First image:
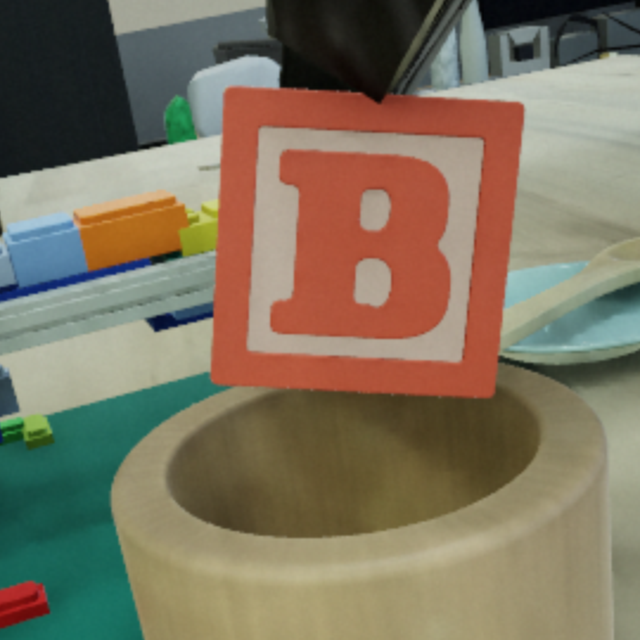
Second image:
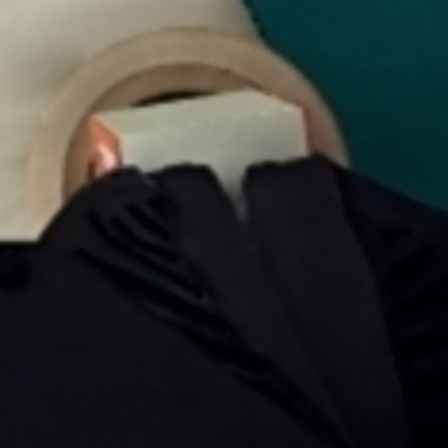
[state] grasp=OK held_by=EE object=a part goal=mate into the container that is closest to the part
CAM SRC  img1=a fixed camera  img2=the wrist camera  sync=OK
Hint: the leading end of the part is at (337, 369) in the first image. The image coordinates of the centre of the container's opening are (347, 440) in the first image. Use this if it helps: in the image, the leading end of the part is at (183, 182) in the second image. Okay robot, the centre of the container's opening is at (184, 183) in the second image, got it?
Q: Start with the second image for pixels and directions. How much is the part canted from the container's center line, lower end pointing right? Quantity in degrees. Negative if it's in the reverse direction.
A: -12.4
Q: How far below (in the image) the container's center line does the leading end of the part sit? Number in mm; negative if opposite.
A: 0.0
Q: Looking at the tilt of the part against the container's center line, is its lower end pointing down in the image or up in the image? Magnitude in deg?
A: 11.4° up
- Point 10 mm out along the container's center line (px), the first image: (336, 362)
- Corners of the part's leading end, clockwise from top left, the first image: (215, 346), (434, 357), (494, 399), (209, 384)
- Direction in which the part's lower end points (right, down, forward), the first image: [-0.05, 0.98, 0.21]
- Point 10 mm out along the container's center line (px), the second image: (183, 182)
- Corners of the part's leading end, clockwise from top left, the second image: (87, 115), (257, 88), (278, 248), (111, 275)
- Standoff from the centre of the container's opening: 9.1 mm
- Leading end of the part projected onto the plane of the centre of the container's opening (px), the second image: (184, 183)
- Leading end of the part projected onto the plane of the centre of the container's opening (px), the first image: (347, 440)
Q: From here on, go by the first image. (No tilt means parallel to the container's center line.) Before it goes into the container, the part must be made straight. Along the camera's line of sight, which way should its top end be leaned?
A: Toward the camera
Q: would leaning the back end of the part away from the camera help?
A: no
